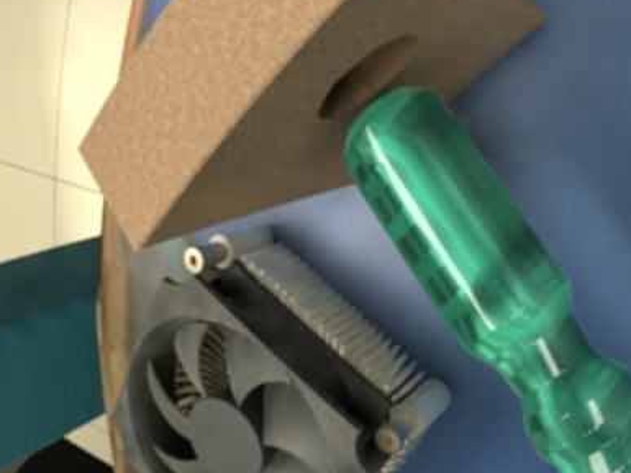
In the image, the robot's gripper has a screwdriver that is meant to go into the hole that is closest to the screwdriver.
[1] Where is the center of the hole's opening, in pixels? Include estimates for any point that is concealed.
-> (368, 77)
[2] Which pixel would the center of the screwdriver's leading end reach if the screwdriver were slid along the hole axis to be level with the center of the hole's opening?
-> (366, 96)
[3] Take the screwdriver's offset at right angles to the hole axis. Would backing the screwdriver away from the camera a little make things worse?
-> Yes
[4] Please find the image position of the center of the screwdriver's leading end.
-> (378, 114)
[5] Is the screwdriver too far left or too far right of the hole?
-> left
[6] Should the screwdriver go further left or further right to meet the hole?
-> right
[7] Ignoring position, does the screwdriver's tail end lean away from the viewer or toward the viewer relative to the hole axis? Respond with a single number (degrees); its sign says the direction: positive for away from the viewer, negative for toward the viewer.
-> -4
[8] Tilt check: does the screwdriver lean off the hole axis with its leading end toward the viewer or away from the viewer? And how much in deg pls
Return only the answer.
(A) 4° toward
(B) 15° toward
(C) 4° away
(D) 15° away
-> C
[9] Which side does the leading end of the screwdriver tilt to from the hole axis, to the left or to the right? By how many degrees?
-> right, 1°
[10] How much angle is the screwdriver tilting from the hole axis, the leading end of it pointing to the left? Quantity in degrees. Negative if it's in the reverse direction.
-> -1
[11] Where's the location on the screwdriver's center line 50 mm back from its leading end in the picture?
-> (518, 311)
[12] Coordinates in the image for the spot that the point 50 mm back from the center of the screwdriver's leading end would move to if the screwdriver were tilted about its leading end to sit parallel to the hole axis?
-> (521, 309)
